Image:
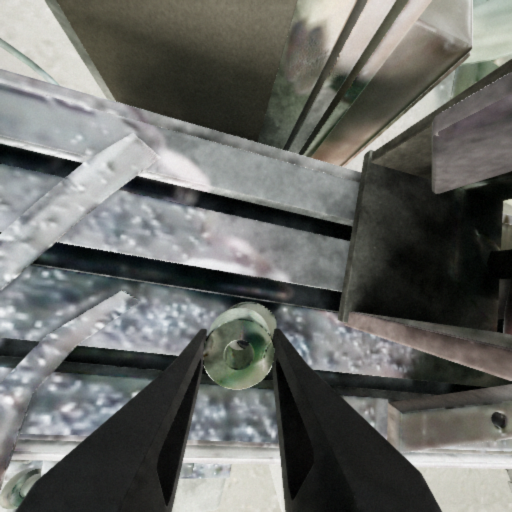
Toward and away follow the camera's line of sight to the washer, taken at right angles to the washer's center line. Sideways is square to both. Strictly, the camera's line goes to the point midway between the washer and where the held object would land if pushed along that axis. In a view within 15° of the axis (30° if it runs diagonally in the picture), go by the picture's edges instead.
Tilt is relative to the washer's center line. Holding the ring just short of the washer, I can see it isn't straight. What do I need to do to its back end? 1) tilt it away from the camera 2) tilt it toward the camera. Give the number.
2
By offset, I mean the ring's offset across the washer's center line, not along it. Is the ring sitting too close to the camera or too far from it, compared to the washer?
Too close
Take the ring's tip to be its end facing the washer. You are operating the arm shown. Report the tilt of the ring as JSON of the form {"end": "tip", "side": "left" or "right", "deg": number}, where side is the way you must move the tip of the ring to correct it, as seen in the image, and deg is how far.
{"end": "tip", "side": "left", "deg": 9}
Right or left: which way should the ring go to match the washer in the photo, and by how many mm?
Right, 6.4 mm
